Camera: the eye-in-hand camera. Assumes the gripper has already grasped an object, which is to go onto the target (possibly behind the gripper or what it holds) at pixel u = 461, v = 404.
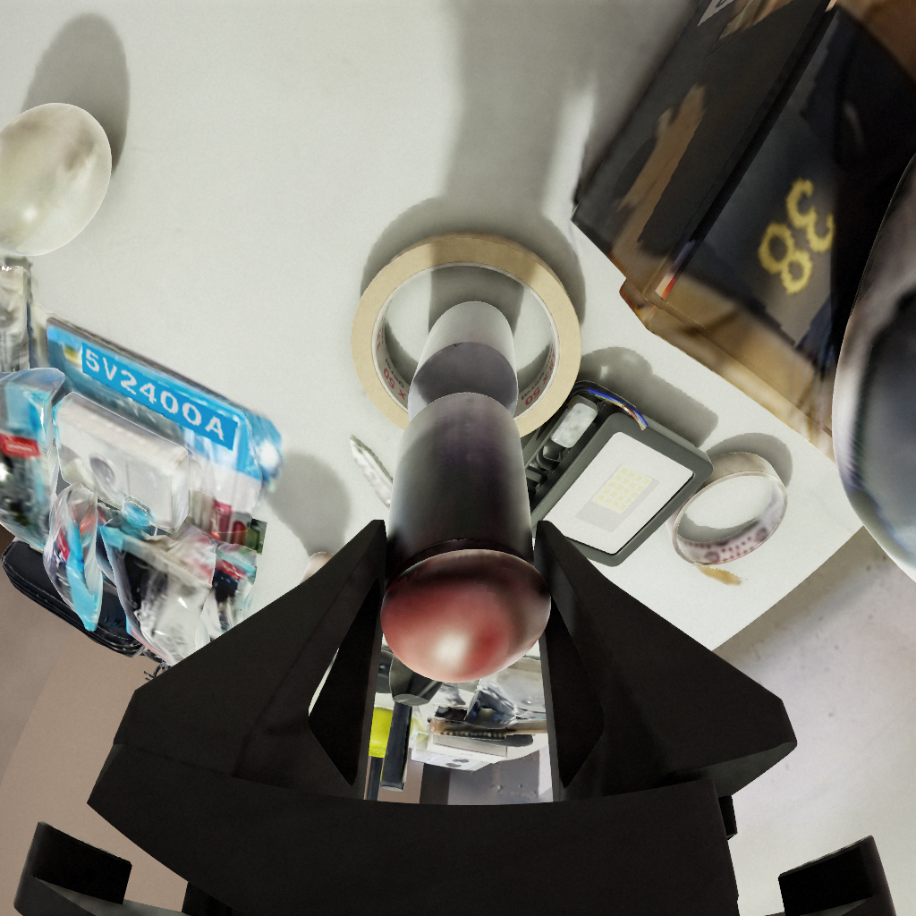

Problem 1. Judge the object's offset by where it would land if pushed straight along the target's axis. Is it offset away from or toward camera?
Away
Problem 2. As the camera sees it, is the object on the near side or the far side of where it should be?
the far side
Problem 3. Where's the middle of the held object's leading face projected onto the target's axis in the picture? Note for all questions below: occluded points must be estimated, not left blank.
(456, 443)
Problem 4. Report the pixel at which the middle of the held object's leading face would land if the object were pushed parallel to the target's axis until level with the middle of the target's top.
(462, 419)
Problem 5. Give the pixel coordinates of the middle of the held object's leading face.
(457, 459)
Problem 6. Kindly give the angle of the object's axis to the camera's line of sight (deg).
34.1
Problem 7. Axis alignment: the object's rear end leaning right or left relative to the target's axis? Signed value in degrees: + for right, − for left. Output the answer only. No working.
3.8
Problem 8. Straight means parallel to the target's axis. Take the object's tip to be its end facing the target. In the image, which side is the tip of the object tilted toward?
Left
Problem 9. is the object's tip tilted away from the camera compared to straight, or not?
yes
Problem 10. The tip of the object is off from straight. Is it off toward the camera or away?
away
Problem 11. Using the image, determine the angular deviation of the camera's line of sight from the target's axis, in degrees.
30.8
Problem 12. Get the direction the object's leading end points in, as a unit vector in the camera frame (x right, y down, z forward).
[0.00, -0.56, 0.83]
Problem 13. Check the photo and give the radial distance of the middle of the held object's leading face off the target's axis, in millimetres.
6
